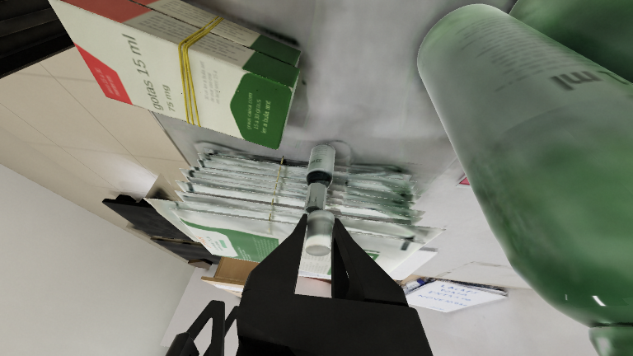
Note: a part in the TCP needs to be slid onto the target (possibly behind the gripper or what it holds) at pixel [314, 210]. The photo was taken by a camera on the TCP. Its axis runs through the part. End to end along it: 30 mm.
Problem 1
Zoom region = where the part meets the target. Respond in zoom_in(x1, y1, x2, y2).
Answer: zoom_in(270, 180, 370, 280)
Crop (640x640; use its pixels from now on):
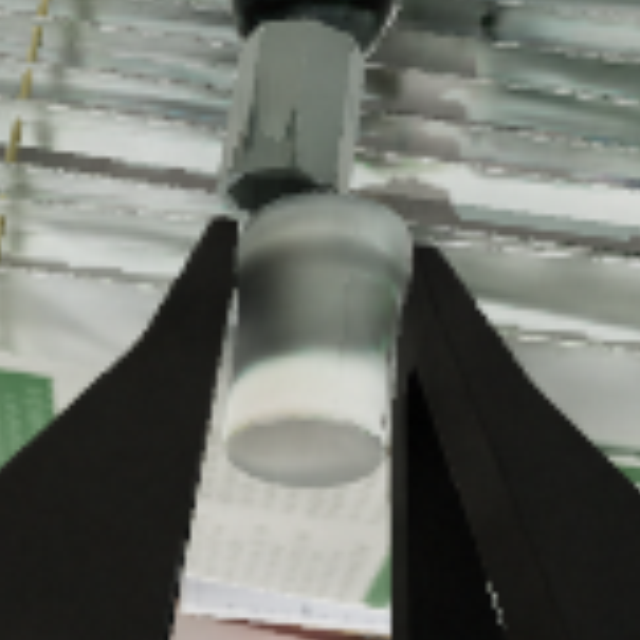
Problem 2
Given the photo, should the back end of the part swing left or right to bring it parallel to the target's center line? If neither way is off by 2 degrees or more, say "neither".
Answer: neither
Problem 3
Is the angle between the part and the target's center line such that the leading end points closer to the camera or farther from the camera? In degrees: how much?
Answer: farther, 10.4 degrees
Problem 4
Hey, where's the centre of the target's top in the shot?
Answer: (281, 198)
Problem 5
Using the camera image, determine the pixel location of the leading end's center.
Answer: (324, 238)
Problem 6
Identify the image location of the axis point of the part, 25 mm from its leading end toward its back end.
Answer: (307, 417)
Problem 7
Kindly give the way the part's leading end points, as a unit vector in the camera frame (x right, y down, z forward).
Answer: [0.09, -0.66, 0.74]
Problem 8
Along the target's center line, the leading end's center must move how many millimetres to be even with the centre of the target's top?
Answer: 5 mm
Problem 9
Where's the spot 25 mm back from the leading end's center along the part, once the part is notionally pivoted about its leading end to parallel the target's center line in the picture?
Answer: (303, 433)
